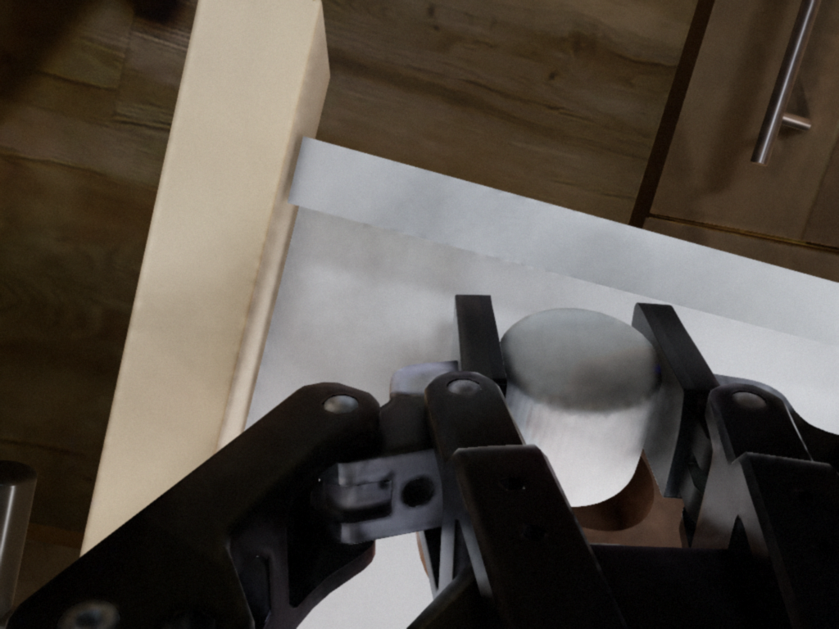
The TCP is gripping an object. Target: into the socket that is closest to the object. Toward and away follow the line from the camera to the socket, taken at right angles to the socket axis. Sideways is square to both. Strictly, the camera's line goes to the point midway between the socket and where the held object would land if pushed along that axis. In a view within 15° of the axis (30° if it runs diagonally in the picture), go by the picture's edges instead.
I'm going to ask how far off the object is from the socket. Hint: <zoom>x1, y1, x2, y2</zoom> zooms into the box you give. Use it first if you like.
<zoom>360, 229, 760, 629</zoom>
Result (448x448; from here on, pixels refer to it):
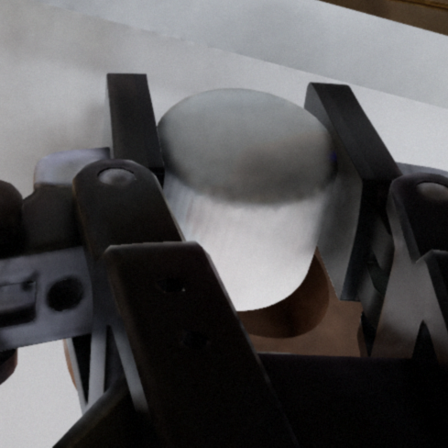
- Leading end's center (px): (222, 241)
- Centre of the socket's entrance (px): (246, 263)
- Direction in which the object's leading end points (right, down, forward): [-0.03, 0.80, 0.60]
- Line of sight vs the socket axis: 50 degrees
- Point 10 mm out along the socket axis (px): (268, 225)
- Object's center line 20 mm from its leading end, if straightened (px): (266, 158)
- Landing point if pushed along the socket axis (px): (213, 258)

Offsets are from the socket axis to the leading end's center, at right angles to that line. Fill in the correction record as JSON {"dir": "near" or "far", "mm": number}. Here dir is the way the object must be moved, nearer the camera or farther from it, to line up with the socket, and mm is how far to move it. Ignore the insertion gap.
{"dir": "far", "mm": 3.5}

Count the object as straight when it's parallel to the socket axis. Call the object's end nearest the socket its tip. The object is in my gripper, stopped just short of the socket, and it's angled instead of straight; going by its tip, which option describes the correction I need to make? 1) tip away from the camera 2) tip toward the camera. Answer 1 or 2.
2

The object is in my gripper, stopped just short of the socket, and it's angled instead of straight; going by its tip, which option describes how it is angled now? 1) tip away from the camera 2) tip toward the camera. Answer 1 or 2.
1
